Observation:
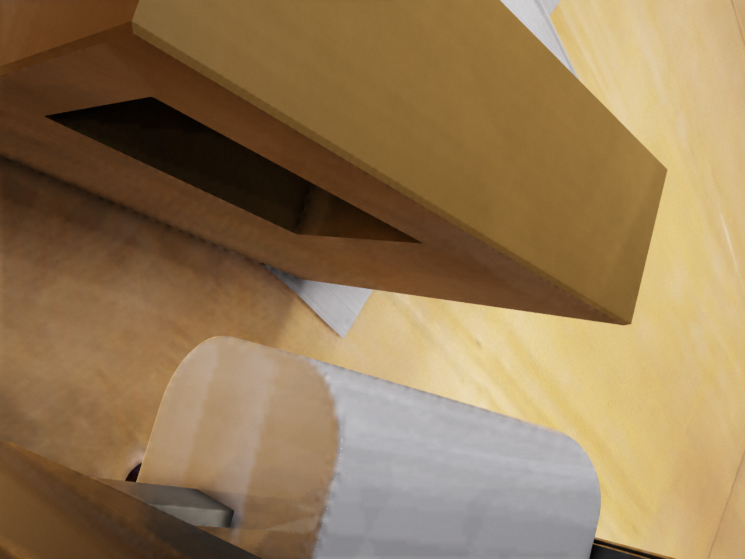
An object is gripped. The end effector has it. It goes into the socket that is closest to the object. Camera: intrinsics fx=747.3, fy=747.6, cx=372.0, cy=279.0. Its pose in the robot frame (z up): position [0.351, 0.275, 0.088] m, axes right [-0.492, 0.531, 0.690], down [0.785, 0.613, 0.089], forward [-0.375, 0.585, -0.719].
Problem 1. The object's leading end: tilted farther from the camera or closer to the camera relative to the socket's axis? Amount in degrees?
1° closer

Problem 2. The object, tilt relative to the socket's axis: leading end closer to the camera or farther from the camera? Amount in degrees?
1° closer

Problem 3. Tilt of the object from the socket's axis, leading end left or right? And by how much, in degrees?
1° left

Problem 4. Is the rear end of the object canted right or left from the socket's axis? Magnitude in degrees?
1° right

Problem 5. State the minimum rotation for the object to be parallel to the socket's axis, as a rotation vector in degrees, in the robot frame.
[0, 0, -1]

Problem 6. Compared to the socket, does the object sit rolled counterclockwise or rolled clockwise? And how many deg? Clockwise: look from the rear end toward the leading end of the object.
1° counterclockwise

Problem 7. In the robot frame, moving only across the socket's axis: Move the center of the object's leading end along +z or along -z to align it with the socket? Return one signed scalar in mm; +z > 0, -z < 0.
-28

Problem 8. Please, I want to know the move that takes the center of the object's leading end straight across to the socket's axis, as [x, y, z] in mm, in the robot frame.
[3.7, -9.9, -27.9]

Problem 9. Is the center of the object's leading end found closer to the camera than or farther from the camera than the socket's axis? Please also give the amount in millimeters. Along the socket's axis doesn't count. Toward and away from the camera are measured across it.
15 mm closer

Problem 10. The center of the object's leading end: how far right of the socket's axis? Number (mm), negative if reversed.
+26

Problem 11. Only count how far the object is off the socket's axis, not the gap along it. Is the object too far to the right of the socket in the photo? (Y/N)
Y

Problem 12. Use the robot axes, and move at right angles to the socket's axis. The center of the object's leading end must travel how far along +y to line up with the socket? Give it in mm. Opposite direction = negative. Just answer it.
-10

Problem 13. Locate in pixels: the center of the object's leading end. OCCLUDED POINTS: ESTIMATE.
(411, 387)

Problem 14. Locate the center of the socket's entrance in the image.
(242, 182)

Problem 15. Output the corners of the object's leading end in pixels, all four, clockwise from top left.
(202, 328), (332, 363), (588, 437), (457, 401)

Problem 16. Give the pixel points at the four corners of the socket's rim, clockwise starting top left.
(43, 116), (151, 96), (423, 243), (296, 234)

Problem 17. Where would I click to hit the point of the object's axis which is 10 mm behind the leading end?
(386, 479)

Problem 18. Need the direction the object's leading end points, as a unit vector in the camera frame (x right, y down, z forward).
[0.27, -0.95, 0.13]

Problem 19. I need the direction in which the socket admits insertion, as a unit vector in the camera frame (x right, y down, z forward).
[0.28, -0.95, 0.15]

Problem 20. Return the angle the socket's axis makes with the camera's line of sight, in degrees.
77

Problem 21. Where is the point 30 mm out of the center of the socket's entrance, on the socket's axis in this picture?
(168, 410)

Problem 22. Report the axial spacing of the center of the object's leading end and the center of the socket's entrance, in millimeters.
19

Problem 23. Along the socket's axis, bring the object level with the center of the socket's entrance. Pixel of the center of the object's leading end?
(458, 218)
